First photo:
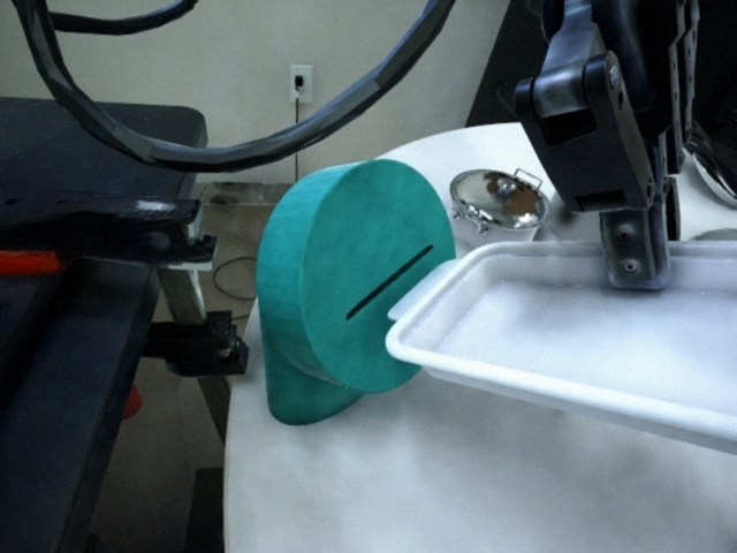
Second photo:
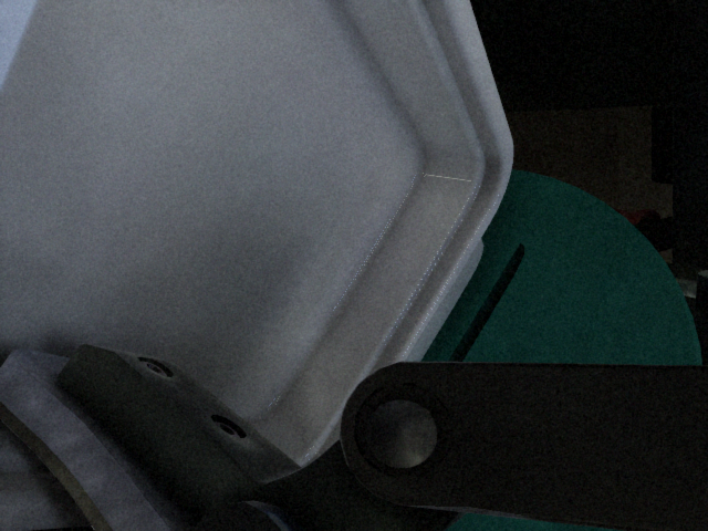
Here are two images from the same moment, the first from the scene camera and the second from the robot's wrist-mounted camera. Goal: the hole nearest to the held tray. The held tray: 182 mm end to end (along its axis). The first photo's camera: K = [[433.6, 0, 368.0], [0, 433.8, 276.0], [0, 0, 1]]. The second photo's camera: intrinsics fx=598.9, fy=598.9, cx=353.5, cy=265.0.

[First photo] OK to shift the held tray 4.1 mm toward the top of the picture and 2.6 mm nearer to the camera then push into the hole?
Yes. It's already straight, so go ahead.
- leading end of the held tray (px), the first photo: (414, 287)
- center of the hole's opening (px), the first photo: (393, 277)
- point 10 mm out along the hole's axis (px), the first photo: (408, 279)
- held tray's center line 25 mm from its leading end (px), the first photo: (456, 291)
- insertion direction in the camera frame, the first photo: [-0.72, -0.06, 0.70]
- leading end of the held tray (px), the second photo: (429, 342)
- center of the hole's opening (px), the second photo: (455, 360)
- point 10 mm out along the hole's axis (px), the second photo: (446, 353)
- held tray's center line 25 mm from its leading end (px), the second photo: (399, 320)
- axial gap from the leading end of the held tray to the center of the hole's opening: 12.5 mm
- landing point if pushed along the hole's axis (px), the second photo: (441, 351)
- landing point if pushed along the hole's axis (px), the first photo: (395, 285)
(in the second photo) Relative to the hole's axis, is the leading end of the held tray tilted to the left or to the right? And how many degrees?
0°
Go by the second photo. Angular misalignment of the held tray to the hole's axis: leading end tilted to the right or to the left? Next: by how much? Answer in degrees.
0°
